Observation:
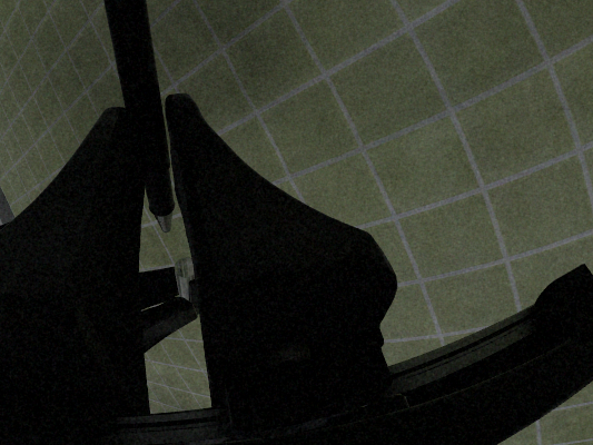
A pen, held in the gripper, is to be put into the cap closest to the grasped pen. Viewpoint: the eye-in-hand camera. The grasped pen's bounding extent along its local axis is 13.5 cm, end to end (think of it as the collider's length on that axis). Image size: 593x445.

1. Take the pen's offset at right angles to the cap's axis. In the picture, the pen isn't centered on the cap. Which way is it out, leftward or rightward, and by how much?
Leftward, 5.3 mm
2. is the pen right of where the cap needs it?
no
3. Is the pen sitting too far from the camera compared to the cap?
Yes
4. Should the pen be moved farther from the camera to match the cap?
No
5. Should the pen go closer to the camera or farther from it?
Closer
